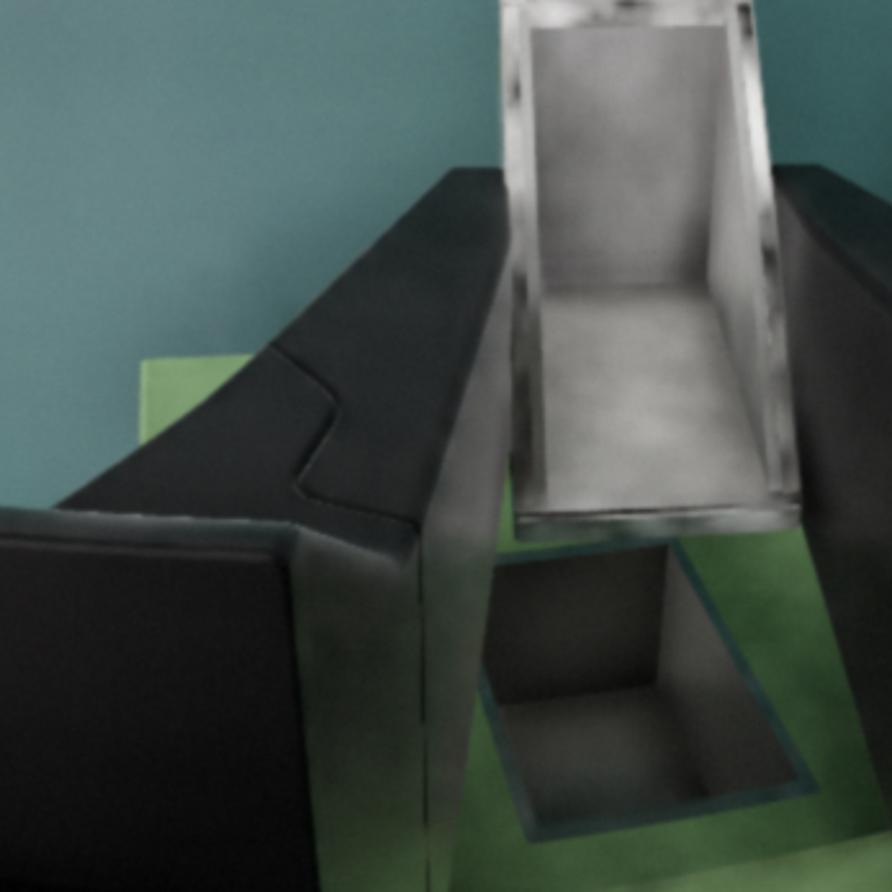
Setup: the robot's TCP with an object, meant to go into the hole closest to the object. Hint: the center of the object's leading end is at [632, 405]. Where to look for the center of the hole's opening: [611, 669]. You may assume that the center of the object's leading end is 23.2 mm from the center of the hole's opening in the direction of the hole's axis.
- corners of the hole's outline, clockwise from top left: [452, 569], [668, 543], [800, 779], [536, 825]
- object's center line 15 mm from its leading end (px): [642, 226]
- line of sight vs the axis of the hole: 51°
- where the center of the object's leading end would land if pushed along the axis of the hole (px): [617, 652]
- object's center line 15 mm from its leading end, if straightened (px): [642, 217]
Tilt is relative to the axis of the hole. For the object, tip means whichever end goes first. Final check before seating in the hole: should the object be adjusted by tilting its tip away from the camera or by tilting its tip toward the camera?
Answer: It should be adjusted by tilting its tip 6° toward the camera.
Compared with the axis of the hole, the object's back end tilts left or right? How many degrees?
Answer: 0°
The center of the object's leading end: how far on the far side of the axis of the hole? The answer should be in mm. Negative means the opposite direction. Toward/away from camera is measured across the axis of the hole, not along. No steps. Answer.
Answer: 2
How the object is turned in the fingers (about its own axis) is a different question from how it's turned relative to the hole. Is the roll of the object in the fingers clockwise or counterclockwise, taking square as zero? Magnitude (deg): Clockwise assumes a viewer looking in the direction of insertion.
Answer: 1° counterclockwise
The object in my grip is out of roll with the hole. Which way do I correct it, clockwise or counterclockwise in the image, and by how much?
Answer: Counterclockwise, by 10°.
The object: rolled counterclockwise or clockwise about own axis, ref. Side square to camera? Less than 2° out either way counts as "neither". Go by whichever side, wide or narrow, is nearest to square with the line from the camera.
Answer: counterclockwise
